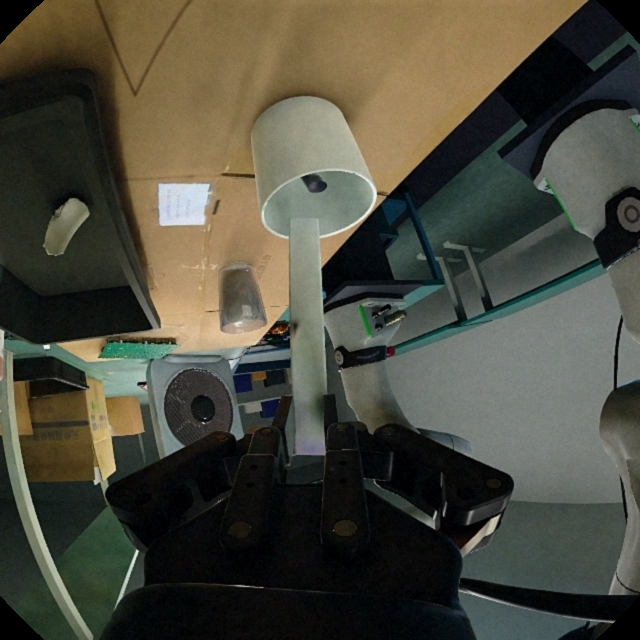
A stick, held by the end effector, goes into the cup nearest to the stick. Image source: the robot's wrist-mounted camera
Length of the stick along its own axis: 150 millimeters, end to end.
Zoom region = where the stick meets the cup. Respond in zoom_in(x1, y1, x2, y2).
zoom_in(180, 90, 480, 390)
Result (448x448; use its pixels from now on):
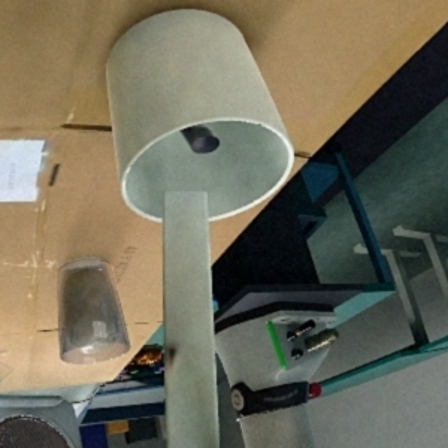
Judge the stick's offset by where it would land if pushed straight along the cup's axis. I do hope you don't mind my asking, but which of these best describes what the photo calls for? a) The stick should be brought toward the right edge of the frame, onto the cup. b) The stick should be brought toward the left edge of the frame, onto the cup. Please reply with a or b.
a
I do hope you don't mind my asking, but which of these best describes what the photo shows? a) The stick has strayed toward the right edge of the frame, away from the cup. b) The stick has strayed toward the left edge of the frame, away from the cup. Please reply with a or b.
b
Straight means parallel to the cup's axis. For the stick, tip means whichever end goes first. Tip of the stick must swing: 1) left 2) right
1
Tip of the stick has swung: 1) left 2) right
2
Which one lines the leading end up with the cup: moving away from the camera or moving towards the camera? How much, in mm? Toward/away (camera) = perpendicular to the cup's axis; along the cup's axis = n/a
2.5 mm away
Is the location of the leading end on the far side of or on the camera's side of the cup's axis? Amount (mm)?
2.5 mm to the camera's side
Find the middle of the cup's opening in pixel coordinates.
(209, 179)
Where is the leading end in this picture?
(184, 192)
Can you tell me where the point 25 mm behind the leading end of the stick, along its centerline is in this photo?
(185, 240)
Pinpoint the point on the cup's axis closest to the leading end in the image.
(211, 189)
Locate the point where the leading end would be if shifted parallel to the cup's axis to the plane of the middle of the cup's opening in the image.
(182, 182)
